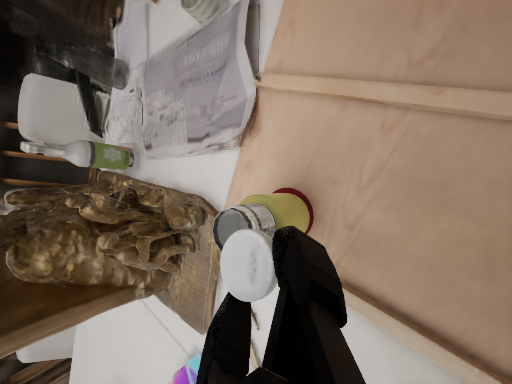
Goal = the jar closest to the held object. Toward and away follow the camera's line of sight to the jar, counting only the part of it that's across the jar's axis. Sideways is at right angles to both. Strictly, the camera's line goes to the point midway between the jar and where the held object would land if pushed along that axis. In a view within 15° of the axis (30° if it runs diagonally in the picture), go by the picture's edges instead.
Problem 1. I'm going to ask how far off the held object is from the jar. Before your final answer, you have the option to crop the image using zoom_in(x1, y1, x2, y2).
zoom_in(180, 150, 410, 380)
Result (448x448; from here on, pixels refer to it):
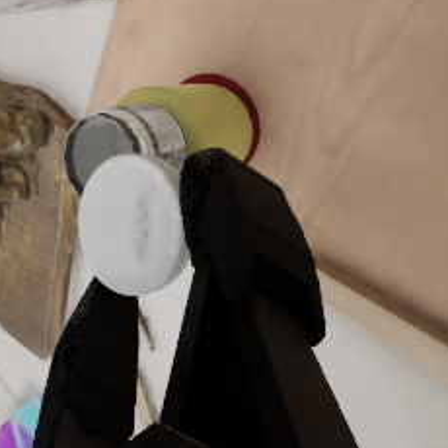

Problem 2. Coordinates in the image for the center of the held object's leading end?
[139, 219]

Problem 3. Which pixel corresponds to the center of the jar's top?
[96, 161]

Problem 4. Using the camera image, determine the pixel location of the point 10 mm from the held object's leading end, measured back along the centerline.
[125, 221]

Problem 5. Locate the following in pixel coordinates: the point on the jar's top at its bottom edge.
[112, 208]

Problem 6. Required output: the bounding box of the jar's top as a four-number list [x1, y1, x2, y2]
[62, 114, 136, 209]

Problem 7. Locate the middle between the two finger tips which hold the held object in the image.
[157, 202]

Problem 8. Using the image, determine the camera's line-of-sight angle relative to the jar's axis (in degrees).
41

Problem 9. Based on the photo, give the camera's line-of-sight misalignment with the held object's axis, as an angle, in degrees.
38

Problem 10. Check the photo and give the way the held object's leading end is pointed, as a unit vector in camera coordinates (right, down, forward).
[0.59, 0.19, 0.78]

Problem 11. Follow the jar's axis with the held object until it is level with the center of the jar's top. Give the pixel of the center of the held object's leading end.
[160, 208]

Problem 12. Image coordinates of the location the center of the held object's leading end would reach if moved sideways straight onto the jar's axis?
[72, 168]

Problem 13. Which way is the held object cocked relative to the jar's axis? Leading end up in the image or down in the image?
Down

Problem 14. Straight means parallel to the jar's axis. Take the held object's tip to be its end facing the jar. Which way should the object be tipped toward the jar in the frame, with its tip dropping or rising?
rising

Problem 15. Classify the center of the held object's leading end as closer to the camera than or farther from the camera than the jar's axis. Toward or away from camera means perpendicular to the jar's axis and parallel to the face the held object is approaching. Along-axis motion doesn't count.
Closer

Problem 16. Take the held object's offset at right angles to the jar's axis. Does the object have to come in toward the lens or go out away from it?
out
